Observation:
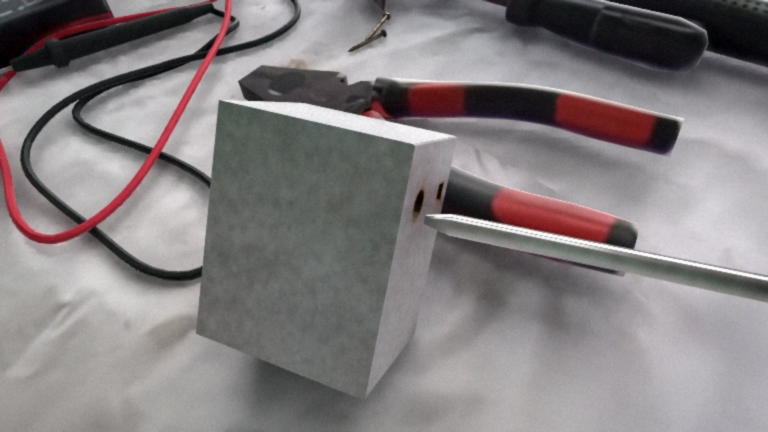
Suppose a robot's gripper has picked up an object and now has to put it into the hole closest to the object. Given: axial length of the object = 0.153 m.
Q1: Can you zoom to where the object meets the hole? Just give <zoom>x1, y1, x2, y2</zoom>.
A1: <zoom>370, 130, 540, 300</zoom>
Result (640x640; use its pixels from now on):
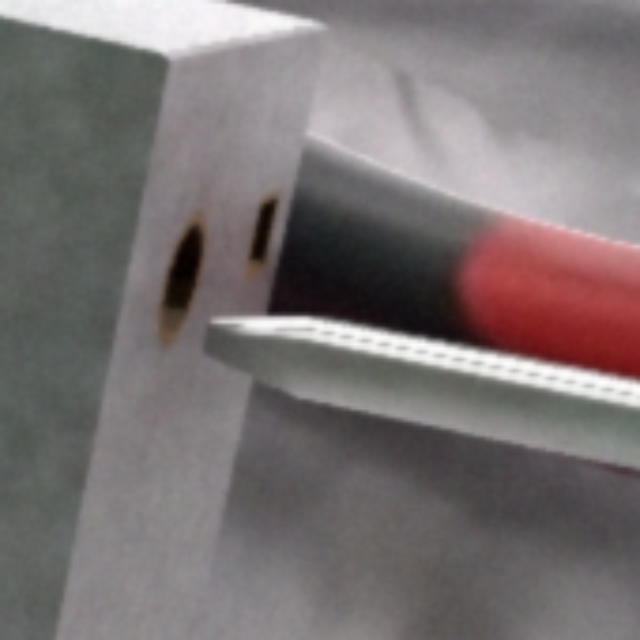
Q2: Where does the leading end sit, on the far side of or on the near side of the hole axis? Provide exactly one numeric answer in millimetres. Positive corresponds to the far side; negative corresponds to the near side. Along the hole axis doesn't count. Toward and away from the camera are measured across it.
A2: 0
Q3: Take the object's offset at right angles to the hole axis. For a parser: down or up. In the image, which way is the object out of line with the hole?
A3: down
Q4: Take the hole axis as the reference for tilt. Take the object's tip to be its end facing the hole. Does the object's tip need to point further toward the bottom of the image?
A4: No
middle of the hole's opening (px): [183, 279]
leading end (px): [209, 336]
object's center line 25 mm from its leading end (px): [626, 421]
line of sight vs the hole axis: 76°
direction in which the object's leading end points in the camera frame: [-0.92, -0.19, 0.35]
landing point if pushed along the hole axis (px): [168, 325]
